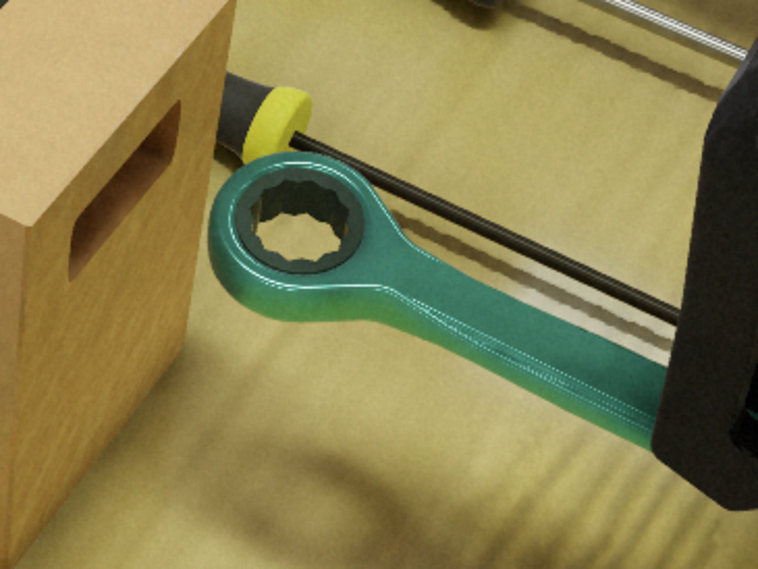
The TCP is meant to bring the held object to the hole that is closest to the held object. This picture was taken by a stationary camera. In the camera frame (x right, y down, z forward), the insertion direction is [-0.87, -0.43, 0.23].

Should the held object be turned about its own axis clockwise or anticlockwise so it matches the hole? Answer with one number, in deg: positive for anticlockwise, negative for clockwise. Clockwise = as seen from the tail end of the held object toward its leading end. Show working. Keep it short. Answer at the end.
Across its leading end, its midline runs from [198, 227] to [239, 169]
Matched to the hole, that would run from [198, 224] to [238, 173]
So it's rolled about 8° anticlockwise
Answer: -8
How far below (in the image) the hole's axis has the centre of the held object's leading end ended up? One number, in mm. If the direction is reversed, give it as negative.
-4.6
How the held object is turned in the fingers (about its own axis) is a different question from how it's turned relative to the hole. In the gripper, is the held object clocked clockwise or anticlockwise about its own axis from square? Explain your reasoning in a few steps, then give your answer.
Across its leading end, its midline runs from [198, 227] to [239, 169]
Square in the fingers, that would run from [198, 224] to [238, 173]
So it's rolled about 8° anticlockwise
Answer: Anticlockwise
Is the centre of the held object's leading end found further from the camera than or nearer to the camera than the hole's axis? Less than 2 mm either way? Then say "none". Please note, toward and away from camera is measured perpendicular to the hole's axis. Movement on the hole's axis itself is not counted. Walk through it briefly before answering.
Leading end at [218, 198], hole at [125, 189]
Gap along the axis ≈ 10.1 mm
Pushed straight in, it lands at [157, 169]
Its miss has a component of 19.7 px further from the camera
Scale that way ≈ 2.1 px/mm
Offset = 19.7 / 2.1 = 9.4 mm
Answer: Further
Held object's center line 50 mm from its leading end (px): [536, 351]
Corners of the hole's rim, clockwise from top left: [183, 93], [174, 158], [66, 288], [72, 223]
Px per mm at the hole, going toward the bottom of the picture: 7.2
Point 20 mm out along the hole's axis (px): [251, 250]
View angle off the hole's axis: 73°
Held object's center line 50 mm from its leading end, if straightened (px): [536, 350]
